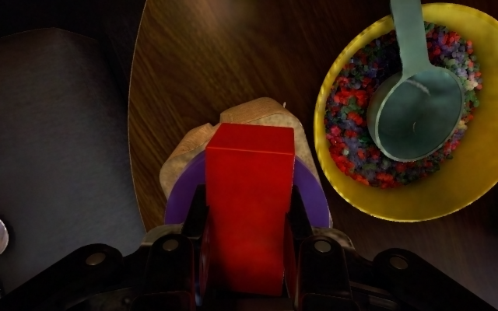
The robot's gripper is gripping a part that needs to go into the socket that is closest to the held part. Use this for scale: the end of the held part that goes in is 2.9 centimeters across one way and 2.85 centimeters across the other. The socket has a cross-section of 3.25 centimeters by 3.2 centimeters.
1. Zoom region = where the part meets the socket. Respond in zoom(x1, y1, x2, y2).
zoom(130, 51, 390, 311)
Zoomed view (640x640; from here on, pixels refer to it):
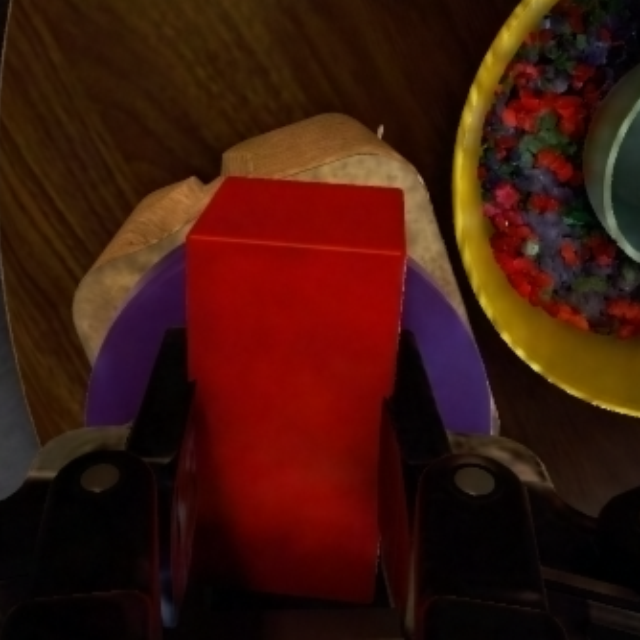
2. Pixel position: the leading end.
(291, 534)
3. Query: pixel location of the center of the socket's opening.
(302, 547)
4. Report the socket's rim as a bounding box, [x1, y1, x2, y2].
[201, 496, 412, 611]
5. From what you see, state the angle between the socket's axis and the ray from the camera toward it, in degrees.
56°
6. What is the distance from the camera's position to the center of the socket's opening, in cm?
14.9 cm
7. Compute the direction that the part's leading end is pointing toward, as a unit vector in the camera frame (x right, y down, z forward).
[-0.04, 0.93, 0.37]
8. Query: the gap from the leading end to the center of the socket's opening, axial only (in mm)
2.5 mm
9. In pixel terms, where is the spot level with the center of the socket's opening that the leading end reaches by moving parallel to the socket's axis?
(291, 547)
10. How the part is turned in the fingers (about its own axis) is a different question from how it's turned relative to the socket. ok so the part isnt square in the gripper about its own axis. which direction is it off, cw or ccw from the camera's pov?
cw
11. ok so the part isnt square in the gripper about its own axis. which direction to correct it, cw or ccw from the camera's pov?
ccw
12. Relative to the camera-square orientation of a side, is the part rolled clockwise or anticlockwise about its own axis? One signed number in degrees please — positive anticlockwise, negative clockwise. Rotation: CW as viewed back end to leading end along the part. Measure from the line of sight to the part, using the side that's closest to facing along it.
-5
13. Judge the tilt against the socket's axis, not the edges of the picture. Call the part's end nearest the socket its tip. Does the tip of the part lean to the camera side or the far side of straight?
It leans to the far side, by 7°.
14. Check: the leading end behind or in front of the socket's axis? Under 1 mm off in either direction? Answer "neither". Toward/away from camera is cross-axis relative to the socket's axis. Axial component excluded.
neither
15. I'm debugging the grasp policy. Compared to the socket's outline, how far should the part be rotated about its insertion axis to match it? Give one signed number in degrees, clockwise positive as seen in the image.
-8°
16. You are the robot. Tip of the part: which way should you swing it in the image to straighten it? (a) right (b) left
a
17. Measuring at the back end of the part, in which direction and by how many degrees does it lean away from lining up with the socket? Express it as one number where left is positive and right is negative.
-2°
